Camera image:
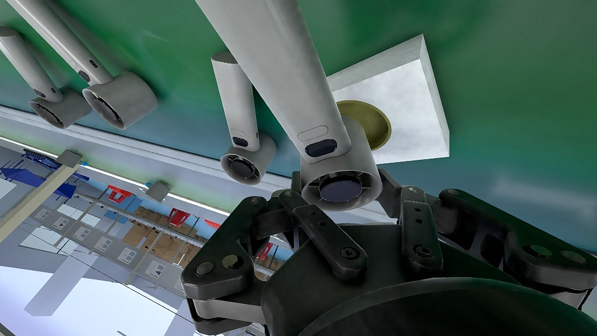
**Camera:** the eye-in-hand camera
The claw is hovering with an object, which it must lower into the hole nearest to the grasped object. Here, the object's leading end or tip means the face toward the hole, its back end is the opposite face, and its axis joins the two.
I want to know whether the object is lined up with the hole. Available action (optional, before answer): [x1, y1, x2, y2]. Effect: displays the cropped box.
[230, 50, 420, 240]
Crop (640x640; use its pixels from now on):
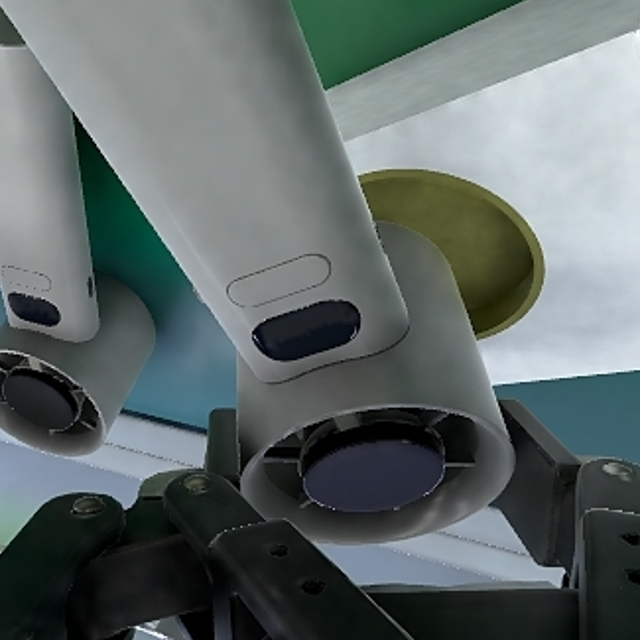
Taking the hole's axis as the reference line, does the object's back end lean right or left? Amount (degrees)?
right, 21°
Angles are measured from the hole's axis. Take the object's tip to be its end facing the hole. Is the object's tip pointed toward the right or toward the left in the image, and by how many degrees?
Toward the left, 21°
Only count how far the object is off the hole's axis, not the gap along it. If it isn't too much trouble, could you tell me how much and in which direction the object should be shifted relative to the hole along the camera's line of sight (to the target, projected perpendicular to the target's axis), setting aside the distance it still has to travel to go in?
4.1 mm toward the camera
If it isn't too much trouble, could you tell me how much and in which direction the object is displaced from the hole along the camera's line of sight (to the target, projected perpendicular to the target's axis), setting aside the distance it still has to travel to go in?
4.1 mm away from the camera
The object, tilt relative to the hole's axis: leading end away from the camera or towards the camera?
away
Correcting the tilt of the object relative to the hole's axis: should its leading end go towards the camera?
yes
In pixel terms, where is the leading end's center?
(343, 303)
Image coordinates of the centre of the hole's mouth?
(414, 267)
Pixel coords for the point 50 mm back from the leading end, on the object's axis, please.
(371, 470)
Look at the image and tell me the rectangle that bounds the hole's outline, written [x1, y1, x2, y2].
[307, 177, 534, 339]
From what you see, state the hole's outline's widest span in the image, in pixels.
228 px
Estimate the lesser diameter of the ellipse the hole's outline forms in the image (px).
159 px
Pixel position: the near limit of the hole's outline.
(447, 182)
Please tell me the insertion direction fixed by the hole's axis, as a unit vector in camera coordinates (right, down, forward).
[0.34, -0.80, 0.49]
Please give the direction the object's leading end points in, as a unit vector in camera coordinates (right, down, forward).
[-0.03, -0.79, 0.61]
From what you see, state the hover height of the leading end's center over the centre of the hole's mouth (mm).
14.8 mm
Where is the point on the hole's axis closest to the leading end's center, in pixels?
(401, 310)
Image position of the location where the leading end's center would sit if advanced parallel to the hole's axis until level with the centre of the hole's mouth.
(358, 262)
